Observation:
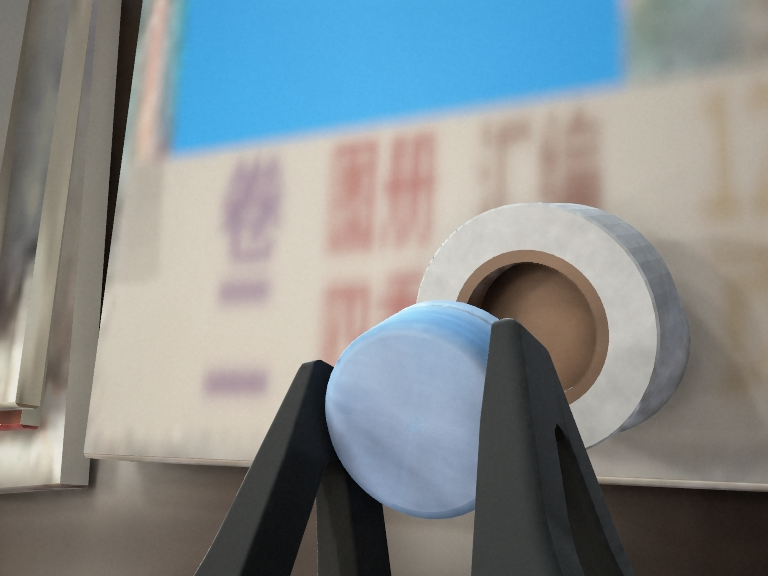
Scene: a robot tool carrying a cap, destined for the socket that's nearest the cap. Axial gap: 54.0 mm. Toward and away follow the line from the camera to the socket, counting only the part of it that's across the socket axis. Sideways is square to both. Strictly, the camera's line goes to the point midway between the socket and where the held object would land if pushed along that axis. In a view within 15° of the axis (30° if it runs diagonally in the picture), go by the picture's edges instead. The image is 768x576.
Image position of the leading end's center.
(449, 391)
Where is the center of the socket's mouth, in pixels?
(526, 331)
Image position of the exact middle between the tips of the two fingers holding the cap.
(420, 351)
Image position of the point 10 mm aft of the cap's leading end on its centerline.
(427, 412)
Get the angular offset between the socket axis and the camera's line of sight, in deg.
22
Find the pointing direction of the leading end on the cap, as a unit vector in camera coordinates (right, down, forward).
[0.41, -0.20, 0.89]
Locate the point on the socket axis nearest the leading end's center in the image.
(411, 375)
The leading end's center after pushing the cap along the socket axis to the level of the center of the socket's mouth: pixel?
(556, 342)
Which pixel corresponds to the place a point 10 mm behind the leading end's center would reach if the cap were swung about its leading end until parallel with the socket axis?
(420, 404)
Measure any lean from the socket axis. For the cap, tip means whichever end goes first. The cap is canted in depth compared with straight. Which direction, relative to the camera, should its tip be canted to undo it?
Toward the camera
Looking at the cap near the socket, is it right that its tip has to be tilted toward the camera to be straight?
Yes
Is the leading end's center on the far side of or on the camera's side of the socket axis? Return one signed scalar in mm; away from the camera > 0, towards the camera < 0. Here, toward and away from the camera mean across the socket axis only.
-6
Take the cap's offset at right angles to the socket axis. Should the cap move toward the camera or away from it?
away
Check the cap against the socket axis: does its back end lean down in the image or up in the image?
down
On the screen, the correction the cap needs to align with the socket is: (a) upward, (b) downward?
(a) upward
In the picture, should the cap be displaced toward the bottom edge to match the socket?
No
